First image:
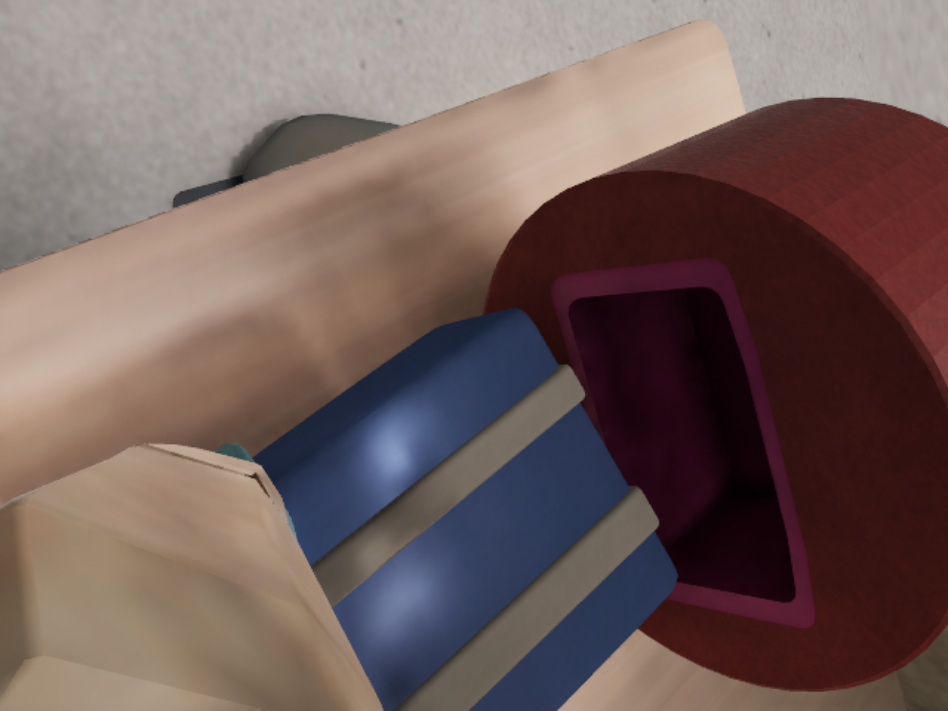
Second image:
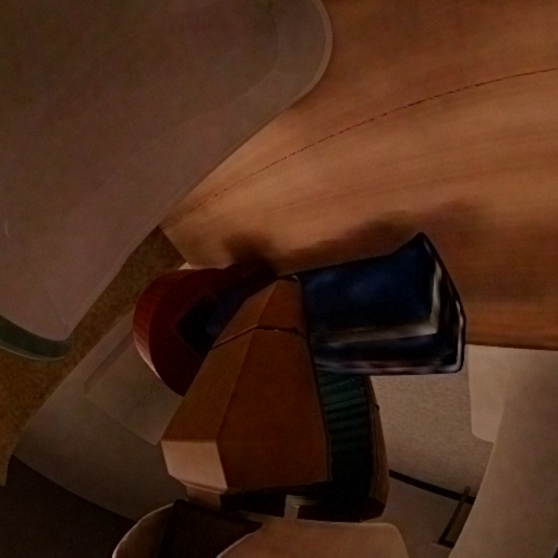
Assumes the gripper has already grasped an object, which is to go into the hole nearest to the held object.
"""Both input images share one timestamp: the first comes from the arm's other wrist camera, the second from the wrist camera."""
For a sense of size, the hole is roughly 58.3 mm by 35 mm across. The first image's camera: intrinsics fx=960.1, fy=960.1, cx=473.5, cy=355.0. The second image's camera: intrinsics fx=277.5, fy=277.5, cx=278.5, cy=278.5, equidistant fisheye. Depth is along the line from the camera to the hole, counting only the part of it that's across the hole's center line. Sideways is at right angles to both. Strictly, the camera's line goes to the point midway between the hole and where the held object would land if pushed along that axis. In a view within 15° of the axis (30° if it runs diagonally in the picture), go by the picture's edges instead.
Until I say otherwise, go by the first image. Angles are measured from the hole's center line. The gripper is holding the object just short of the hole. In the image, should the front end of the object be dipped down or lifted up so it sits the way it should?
down

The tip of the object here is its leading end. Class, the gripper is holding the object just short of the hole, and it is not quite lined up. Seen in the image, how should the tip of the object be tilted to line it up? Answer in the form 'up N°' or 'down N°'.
down 5°

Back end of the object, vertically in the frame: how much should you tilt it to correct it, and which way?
5°, up

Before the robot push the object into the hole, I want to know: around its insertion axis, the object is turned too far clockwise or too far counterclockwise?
Too far counterclockwise

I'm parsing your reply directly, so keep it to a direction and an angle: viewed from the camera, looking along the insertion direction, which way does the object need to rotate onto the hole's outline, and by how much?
clockwise 9°

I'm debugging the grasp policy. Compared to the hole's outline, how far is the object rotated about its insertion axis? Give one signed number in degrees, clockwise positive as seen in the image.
-9°

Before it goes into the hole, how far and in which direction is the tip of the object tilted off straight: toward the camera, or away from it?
12° toward the camera

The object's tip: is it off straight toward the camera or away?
Toward, by 12°.

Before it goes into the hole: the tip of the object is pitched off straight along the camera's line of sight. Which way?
Toward the lens

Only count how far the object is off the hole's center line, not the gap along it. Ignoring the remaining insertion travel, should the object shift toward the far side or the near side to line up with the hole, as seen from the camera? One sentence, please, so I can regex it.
It should shift toward the near side.

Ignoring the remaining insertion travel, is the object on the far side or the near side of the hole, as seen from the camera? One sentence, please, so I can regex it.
It is on the far side.

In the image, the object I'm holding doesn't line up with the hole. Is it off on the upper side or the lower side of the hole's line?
upper

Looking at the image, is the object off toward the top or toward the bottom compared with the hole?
It's off toward the top of the image.
